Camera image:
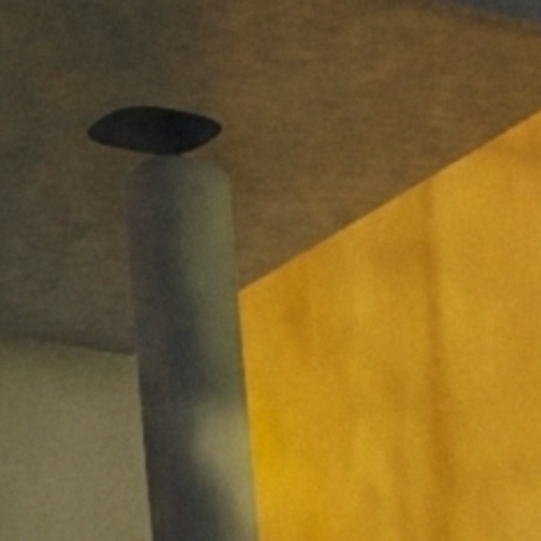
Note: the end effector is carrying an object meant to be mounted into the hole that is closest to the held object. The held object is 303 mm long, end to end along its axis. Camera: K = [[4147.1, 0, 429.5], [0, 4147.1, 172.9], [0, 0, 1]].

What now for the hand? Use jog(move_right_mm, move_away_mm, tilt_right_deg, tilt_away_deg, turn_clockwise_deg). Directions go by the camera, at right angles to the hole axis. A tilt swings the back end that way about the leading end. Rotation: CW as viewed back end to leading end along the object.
jog(-2.1, 1.0, -3, 7, 0)
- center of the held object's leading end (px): (175, 173)
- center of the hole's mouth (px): (154, 131)
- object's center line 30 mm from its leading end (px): (195, 424)
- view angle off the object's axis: 61°
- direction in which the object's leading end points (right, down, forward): [-0.10, -0.87, 0.48]
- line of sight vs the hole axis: 67°
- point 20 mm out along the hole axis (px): (157, 304)
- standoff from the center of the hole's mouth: 5.4 mm
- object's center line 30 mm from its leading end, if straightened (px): (180, 439)
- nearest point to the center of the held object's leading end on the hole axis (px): (155, 177)
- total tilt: 8°
